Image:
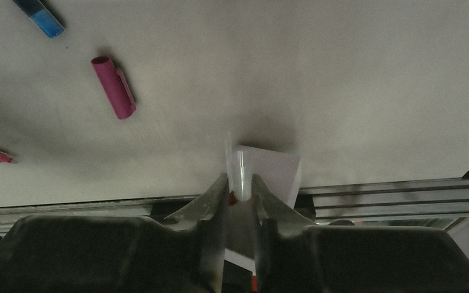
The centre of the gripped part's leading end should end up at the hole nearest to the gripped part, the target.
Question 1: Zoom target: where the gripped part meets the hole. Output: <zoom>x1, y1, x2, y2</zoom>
<zoom>200, 120, 300, 220</zoom>
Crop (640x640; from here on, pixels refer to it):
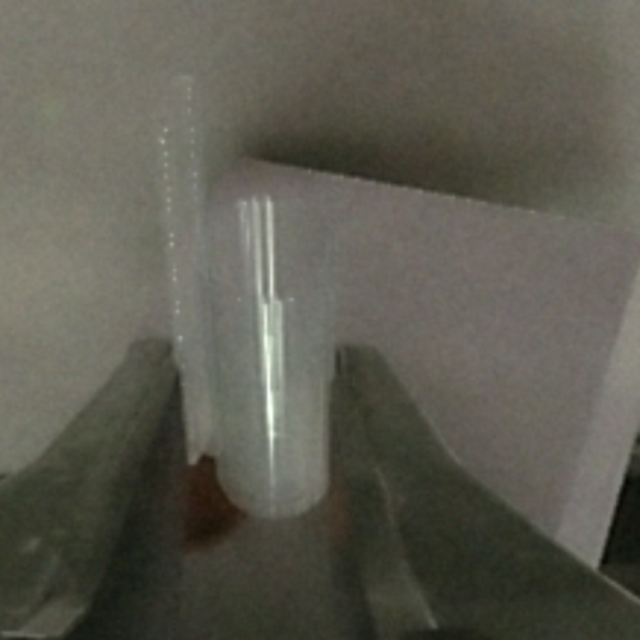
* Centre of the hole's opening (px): [175, 487]
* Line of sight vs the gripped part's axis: 31°
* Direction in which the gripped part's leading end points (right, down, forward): [0.04, 0.68, 0.73]
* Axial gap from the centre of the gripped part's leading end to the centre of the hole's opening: 9 mm
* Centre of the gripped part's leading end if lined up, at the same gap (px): [155, 444]
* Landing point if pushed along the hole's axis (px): [276, 506]

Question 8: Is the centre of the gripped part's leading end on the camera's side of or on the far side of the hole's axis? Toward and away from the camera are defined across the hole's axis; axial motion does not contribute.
Camera's side

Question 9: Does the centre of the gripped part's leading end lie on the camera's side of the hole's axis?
Yes

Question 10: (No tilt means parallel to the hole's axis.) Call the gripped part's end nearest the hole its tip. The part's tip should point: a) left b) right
b

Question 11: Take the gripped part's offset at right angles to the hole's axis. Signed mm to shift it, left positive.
9 mm

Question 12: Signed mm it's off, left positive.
-9 mm
